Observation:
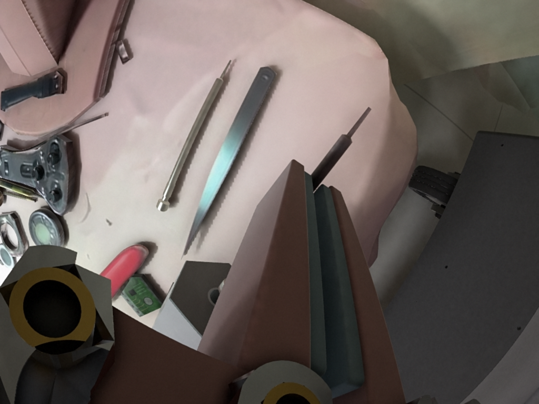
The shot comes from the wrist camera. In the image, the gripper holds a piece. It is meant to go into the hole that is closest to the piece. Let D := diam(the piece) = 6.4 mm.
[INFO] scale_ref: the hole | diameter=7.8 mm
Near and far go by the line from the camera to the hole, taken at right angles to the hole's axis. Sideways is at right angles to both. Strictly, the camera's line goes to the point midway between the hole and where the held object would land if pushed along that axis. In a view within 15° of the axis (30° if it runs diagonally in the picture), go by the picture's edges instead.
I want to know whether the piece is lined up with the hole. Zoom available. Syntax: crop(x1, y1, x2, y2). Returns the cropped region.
crop(170, 240, 270, 340)
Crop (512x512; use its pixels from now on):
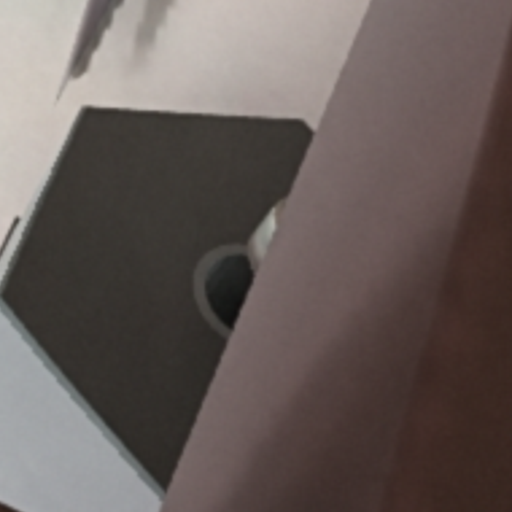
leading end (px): [279, 268]
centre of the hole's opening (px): [251, 296]
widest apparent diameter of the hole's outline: 100 px
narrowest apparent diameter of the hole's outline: 75 px
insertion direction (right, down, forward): [-0.52, 0.71, 0.48]
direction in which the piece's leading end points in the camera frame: [-0.57, 0.76, 0.32]
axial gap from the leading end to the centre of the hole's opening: 0.005 m
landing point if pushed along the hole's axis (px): [255, 297]

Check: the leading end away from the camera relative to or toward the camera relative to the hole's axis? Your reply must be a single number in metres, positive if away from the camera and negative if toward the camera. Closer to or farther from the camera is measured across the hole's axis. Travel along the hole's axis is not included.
0.000

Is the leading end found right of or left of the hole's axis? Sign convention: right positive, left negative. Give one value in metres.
0.000

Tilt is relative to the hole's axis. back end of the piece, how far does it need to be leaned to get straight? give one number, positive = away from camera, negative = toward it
-10°

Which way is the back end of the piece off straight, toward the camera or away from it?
Away from the camera, by 10°.
